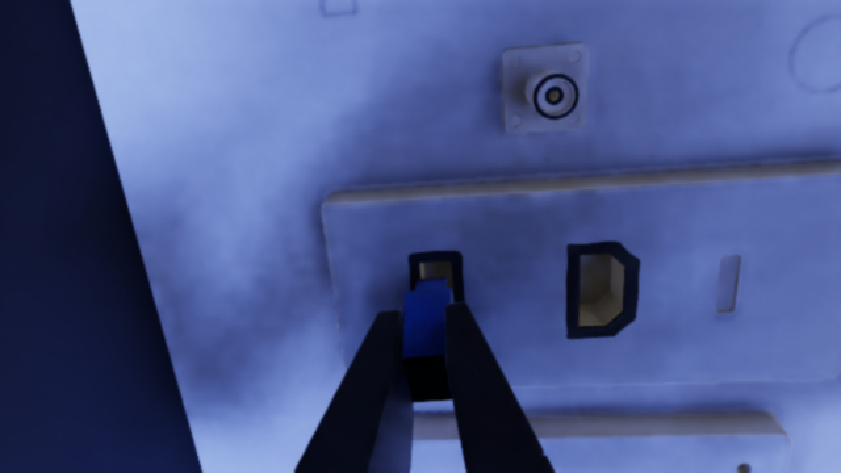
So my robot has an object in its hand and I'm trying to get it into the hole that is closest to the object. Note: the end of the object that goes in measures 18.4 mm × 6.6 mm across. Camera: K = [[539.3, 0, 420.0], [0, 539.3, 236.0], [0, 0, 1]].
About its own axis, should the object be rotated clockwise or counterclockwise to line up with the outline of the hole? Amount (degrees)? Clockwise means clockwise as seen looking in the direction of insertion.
Clockwise, 3°

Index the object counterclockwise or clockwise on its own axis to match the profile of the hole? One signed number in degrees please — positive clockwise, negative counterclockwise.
+3

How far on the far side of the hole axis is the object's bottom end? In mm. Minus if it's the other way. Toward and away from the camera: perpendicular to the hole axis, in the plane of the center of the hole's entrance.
+1.9

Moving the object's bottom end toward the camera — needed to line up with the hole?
Yes

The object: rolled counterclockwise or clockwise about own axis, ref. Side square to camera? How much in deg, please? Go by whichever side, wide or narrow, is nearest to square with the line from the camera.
Counterclockwise, 12°

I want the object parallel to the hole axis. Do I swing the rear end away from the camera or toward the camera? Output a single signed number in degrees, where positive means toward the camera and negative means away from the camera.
-1

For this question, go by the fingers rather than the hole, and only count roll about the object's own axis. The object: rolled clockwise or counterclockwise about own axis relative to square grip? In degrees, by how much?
Clockwise, 1°
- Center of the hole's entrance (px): [438, 300]
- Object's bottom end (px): [437, 314]
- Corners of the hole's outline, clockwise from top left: [418, 262], [451, 260], [456, 336], [425, 337]
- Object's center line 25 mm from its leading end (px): [431, 376]
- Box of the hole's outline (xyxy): [418, 260, 456, 337]
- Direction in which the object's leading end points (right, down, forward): [0.07, -0.33, 0.94]
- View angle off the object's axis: 28°
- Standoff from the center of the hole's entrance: 3.2 mm
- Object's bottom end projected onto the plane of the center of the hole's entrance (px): [437, 307]
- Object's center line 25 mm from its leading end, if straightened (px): [431, 378]
